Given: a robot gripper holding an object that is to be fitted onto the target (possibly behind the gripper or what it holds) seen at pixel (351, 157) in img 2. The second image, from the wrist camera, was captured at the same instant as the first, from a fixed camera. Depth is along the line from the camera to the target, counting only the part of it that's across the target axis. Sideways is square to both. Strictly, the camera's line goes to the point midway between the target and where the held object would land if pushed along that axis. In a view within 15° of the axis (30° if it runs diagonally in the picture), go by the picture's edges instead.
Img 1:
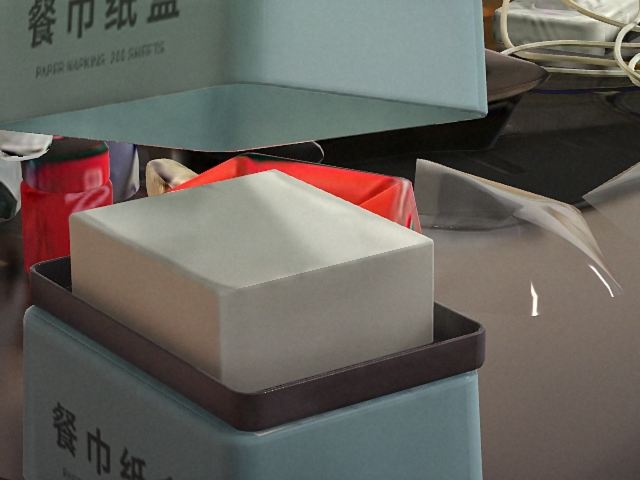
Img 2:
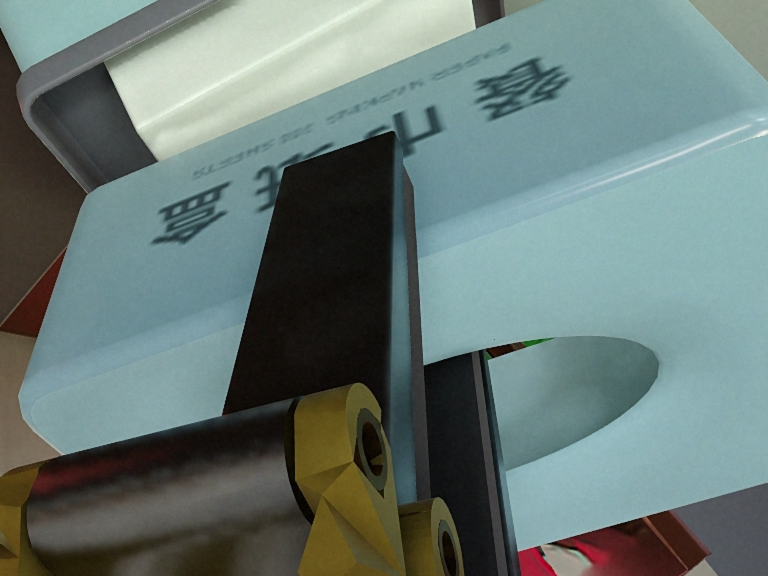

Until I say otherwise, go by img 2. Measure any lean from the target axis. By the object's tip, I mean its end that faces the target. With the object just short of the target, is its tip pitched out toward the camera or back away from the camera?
Back away from the camera

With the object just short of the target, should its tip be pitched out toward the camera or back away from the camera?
Out toward the camera

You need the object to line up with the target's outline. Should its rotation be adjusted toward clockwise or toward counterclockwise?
It should be adjusted toward clockwise.

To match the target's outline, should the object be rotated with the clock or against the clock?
with

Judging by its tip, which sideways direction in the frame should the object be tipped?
Left

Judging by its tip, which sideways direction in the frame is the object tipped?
Right

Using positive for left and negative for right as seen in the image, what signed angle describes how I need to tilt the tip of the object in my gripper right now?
15°

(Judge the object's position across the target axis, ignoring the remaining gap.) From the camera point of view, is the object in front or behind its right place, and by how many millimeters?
Behind, 7.0 mm

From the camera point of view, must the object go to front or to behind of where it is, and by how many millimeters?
To front, 7.0 mm
